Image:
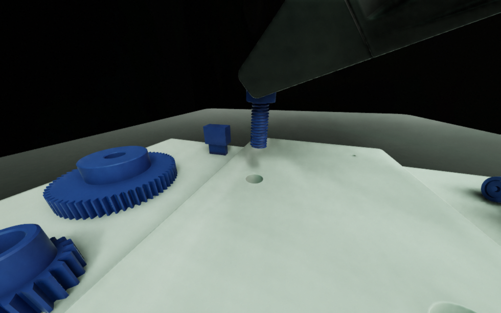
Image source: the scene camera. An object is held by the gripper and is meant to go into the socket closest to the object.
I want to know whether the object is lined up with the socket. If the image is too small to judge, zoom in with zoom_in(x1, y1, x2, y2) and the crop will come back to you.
zoom_in(200, 80, 320, 200)
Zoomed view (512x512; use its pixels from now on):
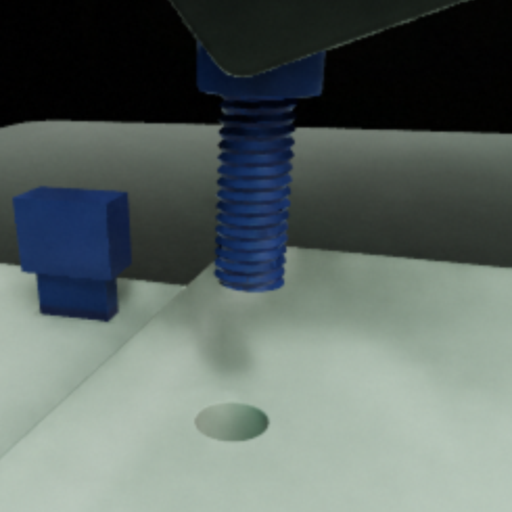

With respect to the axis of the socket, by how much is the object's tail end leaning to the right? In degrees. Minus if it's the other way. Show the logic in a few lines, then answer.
Bottom at (248,279)
20 mm back along its center line: (258,91)
If it were straight, that would be at (253,91)
The difference has a component of 5.7 px to the right
At about 10.02 px/mm, that's 5.7 / 10.02 = 0.6 mm
Its tail end leans asin(0.6 / 20) = 2° that way, so its bottom points to the left
Answer: 2

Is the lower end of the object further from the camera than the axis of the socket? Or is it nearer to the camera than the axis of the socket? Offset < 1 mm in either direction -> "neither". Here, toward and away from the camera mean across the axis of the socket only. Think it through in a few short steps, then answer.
Bottom at (248,279), socket at (231,420)
Gap along the axis ≈ 18.7 mm
Pushed straight in, it lands at (245,422)
Its miss has a component of 2.0 px nearer to the camera
Scale that way ≈ 4.32 px/mm
Offset = 2.0 / 4.32 = 0.5 mm
Answer: neither

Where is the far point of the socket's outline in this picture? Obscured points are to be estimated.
(232,401)

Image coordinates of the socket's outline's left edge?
(195,419)

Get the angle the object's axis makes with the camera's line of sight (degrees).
70

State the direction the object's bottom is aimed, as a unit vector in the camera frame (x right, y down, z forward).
[-0.03, 0.91, 0.41]
